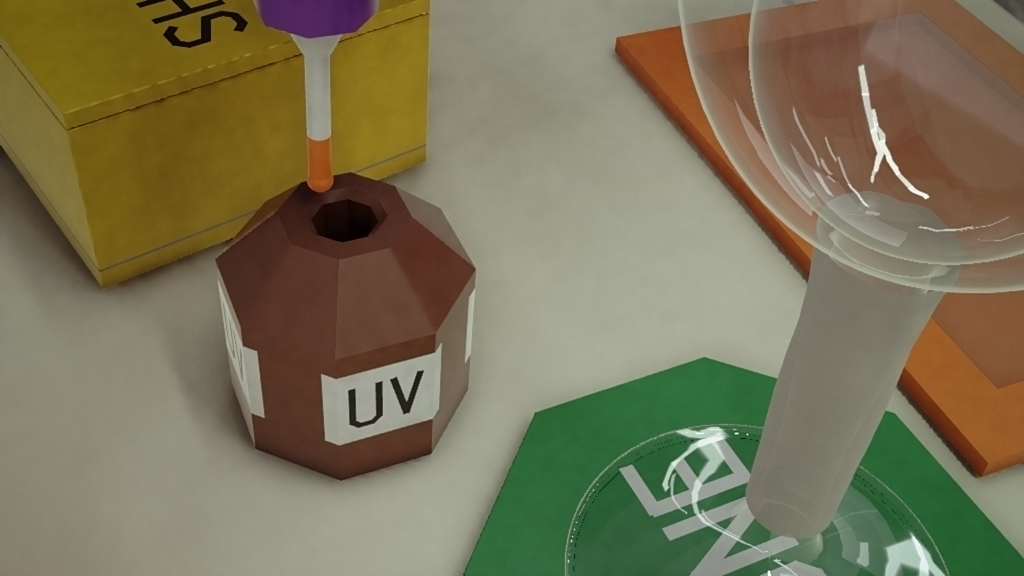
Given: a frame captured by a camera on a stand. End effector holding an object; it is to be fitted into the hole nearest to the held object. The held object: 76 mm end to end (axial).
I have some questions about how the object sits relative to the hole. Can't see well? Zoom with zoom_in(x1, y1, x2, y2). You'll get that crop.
zoom_in(160, 70, 380, 290)
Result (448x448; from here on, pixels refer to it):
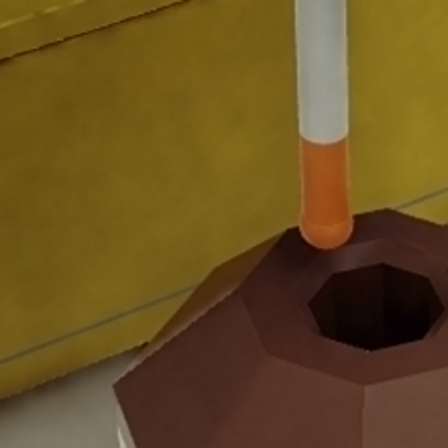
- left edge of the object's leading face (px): (301, 243)
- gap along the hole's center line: 3 mm
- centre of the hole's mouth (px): (376, 293)
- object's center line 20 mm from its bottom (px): (321, 48)
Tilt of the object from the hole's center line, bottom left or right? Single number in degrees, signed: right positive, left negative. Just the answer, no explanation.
-1
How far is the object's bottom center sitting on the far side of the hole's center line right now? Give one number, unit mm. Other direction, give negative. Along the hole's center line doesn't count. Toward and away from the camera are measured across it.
+4
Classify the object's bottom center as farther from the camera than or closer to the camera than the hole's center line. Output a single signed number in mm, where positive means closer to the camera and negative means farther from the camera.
-4
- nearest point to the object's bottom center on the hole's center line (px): (375, 267)
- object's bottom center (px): (326, 243)
